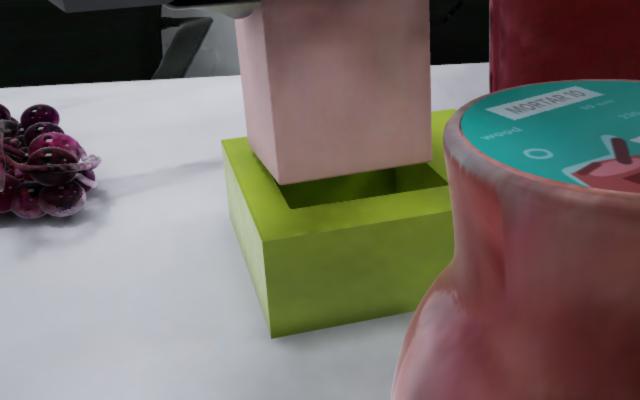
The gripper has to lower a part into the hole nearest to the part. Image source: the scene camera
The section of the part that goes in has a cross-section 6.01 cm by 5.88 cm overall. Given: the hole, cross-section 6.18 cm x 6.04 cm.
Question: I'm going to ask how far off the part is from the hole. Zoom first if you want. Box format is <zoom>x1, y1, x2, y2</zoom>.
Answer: <zoom>160, 0, 520, 360</zoom>
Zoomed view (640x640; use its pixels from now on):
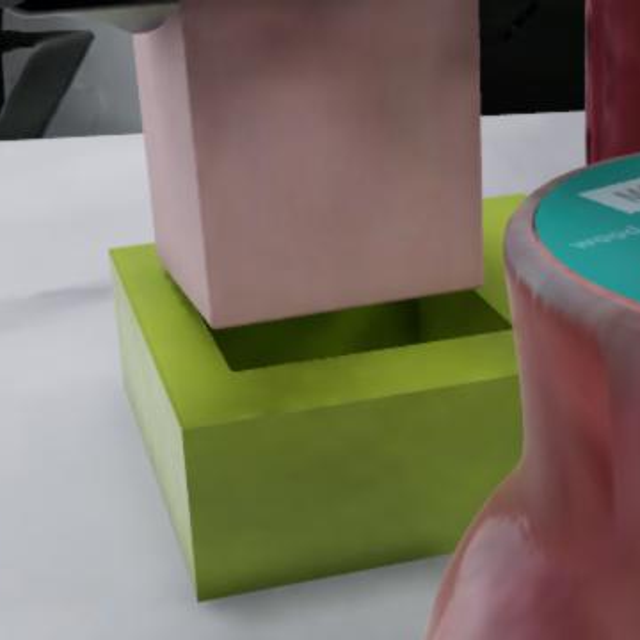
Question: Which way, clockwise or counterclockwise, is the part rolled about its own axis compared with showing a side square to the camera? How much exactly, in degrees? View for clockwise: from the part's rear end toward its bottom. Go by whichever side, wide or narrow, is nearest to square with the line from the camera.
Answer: 16 deg counterclockwise
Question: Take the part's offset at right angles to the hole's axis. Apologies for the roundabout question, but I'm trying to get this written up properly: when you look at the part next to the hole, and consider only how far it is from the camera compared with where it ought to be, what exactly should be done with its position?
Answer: Move it closer to the camera
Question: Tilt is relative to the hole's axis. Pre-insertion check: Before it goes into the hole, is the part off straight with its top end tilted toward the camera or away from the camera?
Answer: Its top end is tilted 4° away from the camera.
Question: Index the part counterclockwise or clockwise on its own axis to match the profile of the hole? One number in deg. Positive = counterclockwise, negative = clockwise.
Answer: -2
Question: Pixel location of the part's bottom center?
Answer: (310, 272)
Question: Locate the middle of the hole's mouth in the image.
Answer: (334, 298)
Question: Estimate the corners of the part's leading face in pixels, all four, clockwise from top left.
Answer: (156, 259), (390, 225), (485, 288), (210, 332)
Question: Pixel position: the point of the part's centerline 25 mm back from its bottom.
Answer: (303, 164)
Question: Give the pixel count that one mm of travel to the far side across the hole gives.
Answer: 1.7
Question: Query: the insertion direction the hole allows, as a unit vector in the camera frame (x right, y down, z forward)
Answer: [0.05, 0.90, 0.42]
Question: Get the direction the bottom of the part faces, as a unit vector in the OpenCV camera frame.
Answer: [0.07, 0.93, 0.35]
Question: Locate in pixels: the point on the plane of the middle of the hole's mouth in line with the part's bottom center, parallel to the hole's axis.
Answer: (311, 292)
